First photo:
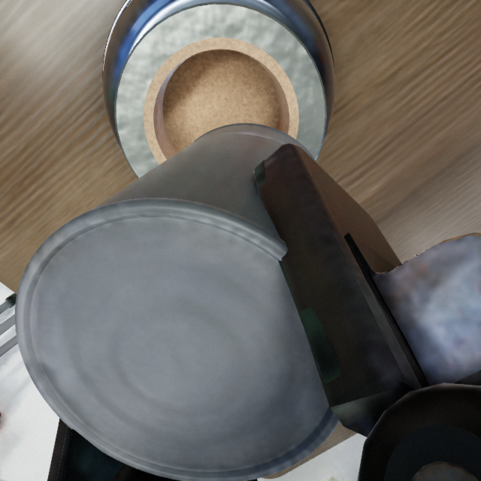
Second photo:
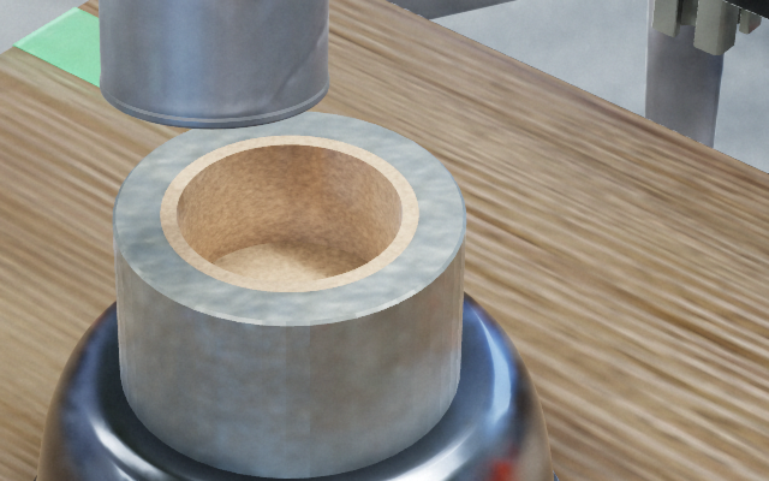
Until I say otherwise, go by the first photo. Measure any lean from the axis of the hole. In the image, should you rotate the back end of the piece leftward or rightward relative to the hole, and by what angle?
Rightward, 12.1°
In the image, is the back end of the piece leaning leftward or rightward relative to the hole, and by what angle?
Leftward, 12.1°
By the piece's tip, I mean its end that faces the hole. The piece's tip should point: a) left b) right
a
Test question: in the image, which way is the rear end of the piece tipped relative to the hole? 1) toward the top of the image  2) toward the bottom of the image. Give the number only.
1
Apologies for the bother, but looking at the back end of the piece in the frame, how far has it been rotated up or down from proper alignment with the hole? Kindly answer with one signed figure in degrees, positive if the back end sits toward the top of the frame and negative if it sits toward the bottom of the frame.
+2.4°
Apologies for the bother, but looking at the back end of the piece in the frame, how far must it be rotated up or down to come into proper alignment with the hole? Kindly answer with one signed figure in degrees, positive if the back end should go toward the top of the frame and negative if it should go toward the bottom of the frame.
-2.4°
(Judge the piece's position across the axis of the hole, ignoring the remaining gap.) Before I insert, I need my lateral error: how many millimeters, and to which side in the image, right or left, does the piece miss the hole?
5.9 mm, right
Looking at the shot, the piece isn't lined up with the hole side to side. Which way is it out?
Right
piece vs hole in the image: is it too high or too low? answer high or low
low
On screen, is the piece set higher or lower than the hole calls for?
lower
